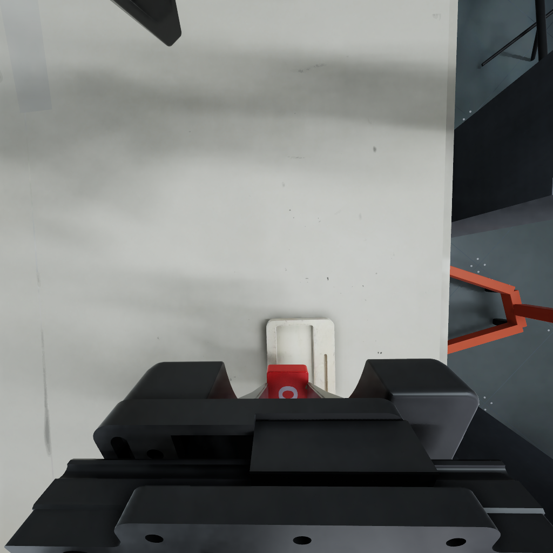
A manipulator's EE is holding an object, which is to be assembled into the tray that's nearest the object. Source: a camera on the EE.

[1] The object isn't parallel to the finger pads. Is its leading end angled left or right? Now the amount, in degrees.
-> 0 deg
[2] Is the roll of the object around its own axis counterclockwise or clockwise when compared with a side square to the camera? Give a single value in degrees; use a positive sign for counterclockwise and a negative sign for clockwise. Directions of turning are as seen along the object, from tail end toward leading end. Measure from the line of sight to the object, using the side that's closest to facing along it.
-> -2
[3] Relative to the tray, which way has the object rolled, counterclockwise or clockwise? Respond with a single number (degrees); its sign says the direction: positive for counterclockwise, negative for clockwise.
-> -1
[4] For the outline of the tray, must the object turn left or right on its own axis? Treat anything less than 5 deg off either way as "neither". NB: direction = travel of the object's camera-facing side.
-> neither
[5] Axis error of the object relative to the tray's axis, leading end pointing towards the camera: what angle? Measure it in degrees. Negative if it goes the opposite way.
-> 4
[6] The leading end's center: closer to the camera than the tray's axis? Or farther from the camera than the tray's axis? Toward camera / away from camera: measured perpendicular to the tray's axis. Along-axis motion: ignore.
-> farther
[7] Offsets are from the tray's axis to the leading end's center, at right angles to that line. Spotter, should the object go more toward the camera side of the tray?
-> Yes
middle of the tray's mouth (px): (295, 363)
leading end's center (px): (287, 382)
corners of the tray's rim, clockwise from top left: (275, 325), (313, 325), (315, 399), (277, 400)
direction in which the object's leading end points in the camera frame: [0.02, -0.12, 0.99]
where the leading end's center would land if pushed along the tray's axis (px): (286, 369)
